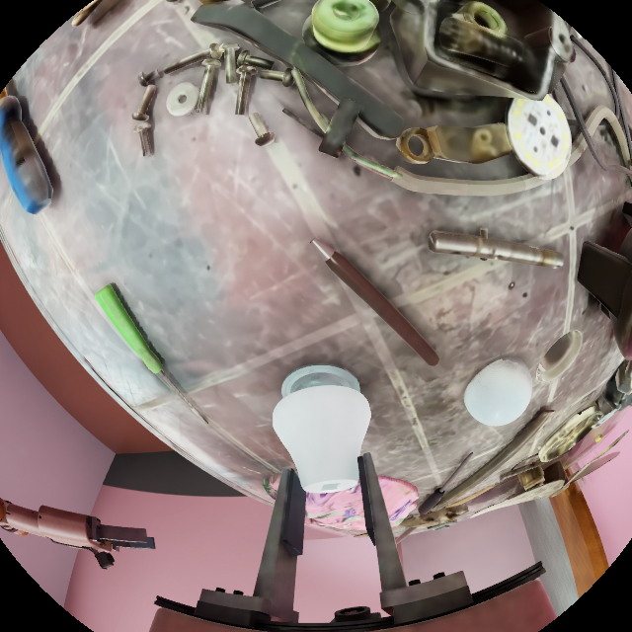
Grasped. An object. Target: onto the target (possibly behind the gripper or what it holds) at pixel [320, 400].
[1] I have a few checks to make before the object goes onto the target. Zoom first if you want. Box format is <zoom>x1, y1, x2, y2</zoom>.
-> <zoom>190, 340, 390, 540</zoom>
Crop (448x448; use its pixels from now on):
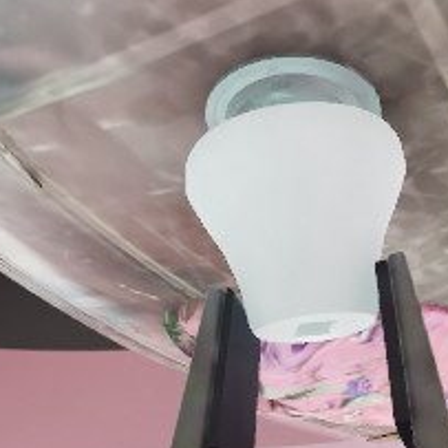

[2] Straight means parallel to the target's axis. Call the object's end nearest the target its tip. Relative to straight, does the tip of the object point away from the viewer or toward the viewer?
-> toward

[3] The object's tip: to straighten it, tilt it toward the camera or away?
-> Away, by 7°.
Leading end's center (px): x=293, y=162
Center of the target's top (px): x=293, y=134
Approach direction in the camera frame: [0.01, -0.53, 0.85]
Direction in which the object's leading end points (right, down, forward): [-0.10, -0.63, 0.77]
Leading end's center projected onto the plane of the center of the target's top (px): x=293, y=134
